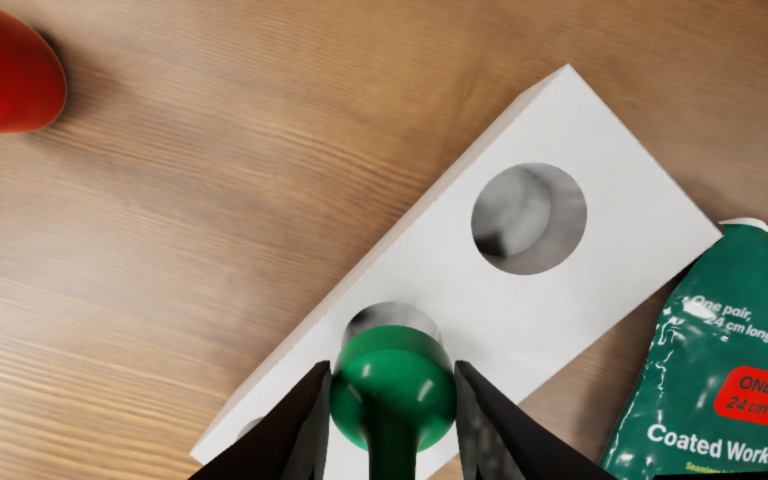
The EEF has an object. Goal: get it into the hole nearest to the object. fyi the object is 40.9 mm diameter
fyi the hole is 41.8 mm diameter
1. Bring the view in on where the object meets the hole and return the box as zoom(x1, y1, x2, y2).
zoom(250, 170, 560, 480)
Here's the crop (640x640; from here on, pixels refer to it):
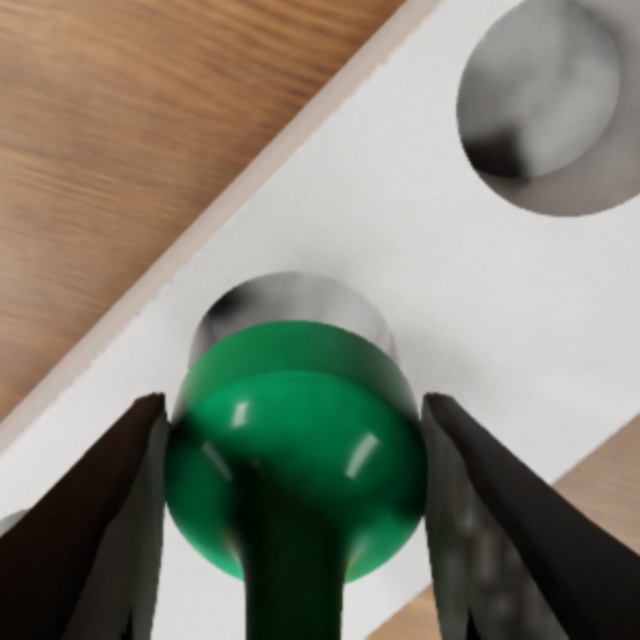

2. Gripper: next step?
Tilt the object's tail end 6.0° towards the camera, pivoting on its leading end. Move the object 1 mm left and 2 mm away from the camera. Then slide it straight in.

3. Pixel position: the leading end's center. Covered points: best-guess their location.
[295, 425]

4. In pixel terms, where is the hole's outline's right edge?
[399, 374]

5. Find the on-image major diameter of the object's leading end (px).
245 px

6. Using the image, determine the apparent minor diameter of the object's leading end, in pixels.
201 px

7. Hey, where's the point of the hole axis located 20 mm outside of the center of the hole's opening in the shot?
[291, 435]

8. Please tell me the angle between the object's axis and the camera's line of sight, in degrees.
40.9°

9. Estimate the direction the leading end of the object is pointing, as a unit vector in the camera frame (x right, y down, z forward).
[0.03, -0.31, 0.95]

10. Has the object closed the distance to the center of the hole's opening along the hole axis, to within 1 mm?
no

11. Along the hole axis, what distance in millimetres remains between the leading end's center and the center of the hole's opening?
20 mm

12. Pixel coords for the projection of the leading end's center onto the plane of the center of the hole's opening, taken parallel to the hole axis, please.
[296, 362]
